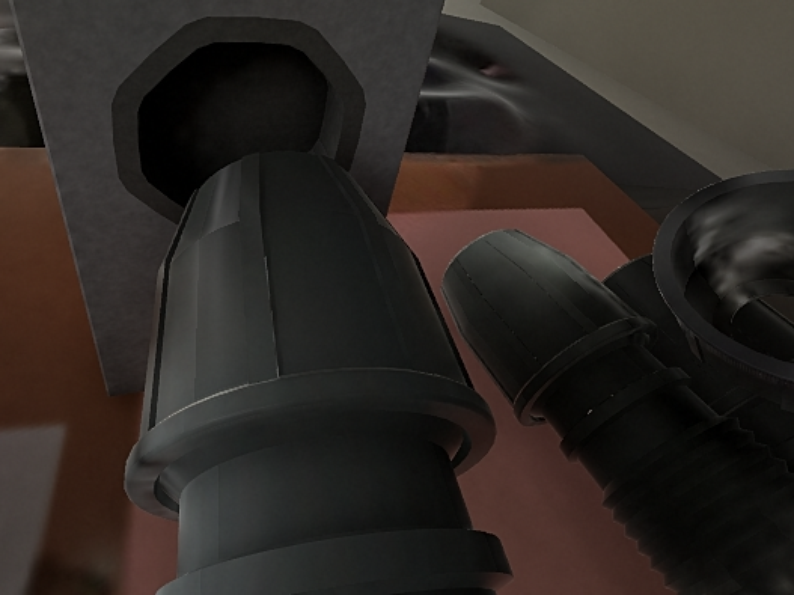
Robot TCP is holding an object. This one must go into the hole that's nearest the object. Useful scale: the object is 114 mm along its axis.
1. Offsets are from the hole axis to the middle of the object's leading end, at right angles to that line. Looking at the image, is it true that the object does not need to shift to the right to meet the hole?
Yes
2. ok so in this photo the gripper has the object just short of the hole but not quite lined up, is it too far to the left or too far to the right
too far to the right
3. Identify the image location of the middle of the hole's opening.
[244, 140]
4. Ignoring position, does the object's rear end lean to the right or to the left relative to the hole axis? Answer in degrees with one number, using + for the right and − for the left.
-7
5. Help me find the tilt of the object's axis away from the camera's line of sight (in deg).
47°
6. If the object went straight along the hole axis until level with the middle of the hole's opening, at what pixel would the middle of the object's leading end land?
[267, 184]
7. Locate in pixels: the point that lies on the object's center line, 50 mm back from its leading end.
[320, 515]
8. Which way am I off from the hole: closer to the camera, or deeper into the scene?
Deeper into the scene.
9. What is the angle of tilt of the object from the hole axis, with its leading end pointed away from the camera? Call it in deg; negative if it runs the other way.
-4
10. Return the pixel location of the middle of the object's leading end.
[276, 212]
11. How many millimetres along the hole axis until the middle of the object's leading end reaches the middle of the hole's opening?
9.5 mm
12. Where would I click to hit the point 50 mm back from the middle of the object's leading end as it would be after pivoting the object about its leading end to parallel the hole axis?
[366, 494]
